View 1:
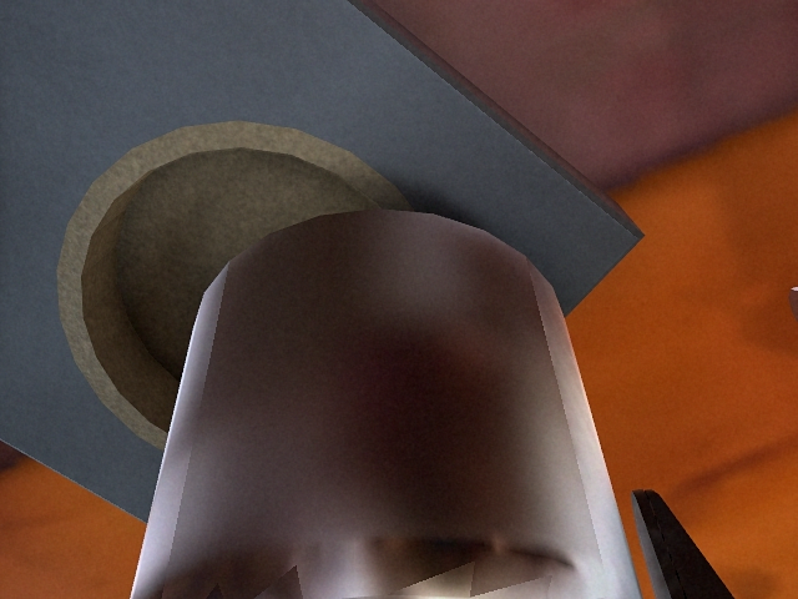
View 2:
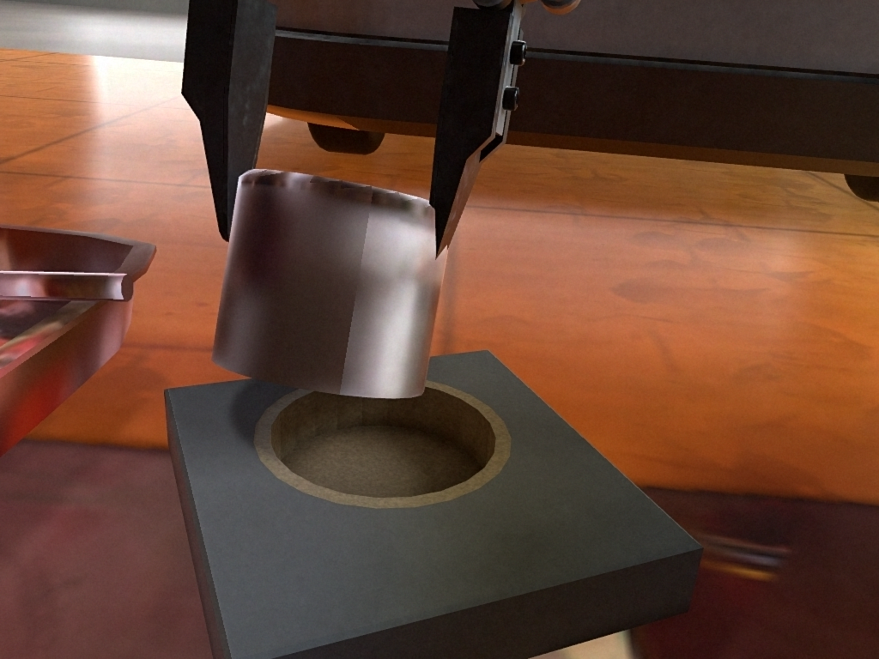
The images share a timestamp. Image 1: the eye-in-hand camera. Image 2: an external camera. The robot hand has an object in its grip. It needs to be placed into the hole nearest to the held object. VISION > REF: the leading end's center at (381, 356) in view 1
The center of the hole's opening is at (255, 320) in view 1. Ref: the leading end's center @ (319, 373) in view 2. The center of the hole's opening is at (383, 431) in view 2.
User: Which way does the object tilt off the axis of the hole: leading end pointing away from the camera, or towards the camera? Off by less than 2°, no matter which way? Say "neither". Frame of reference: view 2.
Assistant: towards
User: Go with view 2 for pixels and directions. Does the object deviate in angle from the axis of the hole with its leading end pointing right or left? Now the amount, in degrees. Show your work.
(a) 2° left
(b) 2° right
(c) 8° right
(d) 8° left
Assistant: Leading end at (319, 373)
30 mm back along its center line: (339, 255)
If it were straight, that would be at (320, 259)
The difference has a component of 18.0 px right
At about 4.18 px/mm, that's 18.0 / 4.18 = 4.3 mm
Its rear end leans asin(4.3 / 30) = 8° that way, so its leading end points left
So: d
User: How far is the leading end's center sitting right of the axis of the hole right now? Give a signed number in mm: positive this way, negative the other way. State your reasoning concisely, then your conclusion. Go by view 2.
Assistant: Leading end at (319, 373), hole at (383, 431)
Gap along the axis ≈ 9.3 mm
Pushed straight in, it lands at (319, 406)
Its miss has a component of 65.1 px left
Scale that way ≈ 4.05 px/mm
Offset = 65.1 / 4.05 = 16.1 mm
So: -16.1
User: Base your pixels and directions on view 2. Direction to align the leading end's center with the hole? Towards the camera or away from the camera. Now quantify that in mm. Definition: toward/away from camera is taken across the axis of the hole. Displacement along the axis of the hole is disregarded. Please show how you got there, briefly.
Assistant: View 2: leading end at (319, 373), hole at (383, 431)
View 1: leading end at (381, 356), hole at (255, 320)
Let g be the gap along the axis, d the offset away from view 2's camera, and s the offset to the right in view 2
s ≈ -16.1 mm
In view 2 it looks 13.8 mm out along the axis: 0.86 g + 0.51 d + 0.02 s = 13.8
In view 1 it looks 18.3 mm across the axis (right is positive): 0.88 d - 0.47 s = 18.3
Solving: g = 9.2 mm, d = 12.2 mm
So: 12.2 mm towards
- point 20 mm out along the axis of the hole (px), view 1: (223, 386)
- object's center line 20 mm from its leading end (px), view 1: (382, 476)
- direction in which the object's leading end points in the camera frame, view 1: [-0.03, -0.69, 0.72]
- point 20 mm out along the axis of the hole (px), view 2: (387, 357)
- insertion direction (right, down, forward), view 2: [-0.06, 0.92, 0.39]
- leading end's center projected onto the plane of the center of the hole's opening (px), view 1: (384, 328)
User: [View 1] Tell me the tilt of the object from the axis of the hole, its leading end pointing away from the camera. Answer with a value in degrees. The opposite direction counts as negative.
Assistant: -18
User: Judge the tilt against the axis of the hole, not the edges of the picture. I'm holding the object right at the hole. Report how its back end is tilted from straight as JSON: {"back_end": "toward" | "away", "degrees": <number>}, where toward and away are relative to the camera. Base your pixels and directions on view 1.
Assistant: {"back_end": "away", "degrees": 18}
